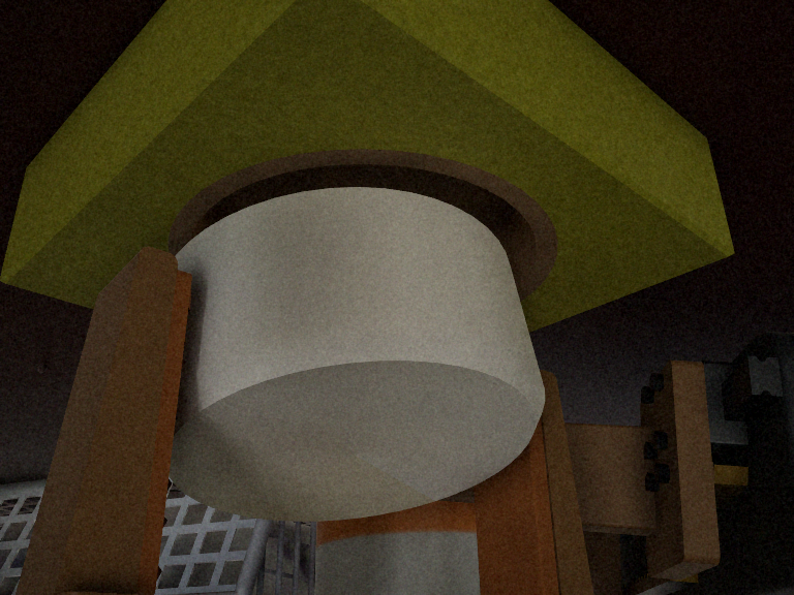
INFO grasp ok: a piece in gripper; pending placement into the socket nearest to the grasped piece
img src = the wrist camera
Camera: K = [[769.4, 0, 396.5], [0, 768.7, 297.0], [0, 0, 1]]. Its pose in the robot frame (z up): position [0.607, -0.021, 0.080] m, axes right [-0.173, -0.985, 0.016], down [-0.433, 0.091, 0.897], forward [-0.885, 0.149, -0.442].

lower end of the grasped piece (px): (338,308)
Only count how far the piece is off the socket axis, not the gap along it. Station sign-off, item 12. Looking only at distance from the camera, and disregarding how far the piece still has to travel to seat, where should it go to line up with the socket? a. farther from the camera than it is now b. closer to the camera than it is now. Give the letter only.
a
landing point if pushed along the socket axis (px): (339,257)
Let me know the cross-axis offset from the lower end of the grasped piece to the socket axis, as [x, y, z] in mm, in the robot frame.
[-3.3, -3.2, 0.0]
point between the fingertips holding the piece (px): (358,343)
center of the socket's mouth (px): (364,265)
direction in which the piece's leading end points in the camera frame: [-0.13, -0.81, 0.57]
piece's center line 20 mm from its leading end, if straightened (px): (336,441)
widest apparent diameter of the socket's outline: 347 px
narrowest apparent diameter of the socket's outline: 170 px
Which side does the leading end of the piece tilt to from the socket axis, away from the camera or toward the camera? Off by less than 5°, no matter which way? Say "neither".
away
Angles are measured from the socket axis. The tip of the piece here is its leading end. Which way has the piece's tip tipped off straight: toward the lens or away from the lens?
Away from the lens, by 9.0°.
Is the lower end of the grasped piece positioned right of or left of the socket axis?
left
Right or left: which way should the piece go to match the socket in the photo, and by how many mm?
Right, 4 mm
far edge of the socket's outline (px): (362,333)
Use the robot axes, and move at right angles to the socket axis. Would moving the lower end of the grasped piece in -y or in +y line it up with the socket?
-y
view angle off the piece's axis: 55.6°
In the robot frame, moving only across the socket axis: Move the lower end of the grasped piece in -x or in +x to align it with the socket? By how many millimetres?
-x, 3 mm
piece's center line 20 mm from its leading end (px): (352,432)
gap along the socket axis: 9 mm
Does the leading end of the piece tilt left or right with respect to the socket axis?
left
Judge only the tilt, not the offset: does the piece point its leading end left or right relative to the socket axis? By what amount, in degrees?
left, 6.2°
